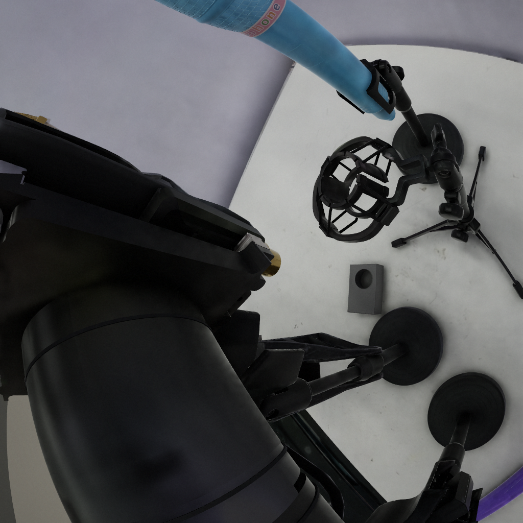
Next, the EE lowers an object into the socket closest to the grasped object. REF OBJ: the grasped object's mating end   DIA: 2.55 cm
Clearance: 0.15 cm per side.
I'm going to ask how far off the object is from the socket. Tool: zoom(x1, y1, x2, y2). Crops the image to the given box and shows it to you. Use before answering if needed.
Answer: zoom(220, 190, 400, 370)
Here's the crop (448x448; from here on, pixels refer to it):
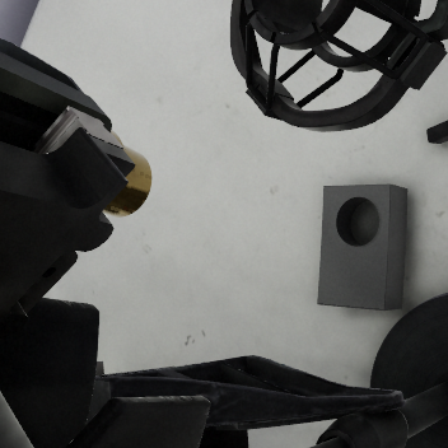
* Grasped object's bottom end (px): [124, 184]
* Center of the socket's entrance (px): [357, 221]
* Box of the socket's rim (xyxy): [336, 196, 379, 246]
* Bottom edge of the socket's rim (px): [353, 246]
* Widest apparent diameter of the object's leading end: 69 px
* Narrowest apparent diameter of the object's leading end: 53 px
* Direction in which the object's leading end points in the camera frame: [0.61, 0.25, 0.75]
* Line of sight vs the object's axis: 39.3°
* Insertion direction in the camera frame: [0.75, 0.12, 0.65]
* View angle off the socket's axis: 27.0°
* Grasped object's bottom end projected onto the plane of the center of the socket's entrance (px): [355, 219]

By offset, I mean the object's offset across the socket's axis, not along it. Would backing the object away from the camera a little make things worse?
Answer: Yes

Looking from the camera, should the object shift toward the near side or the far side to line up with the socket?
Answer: Near side

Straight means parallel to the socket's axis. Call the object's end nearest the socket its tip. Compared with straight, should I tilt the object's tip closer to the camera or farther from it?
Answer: Closer to the camera.

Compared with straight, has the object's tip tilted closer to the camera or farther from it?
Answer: Farther from the camera.
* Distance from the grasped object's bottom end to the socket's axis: 1.9 mm
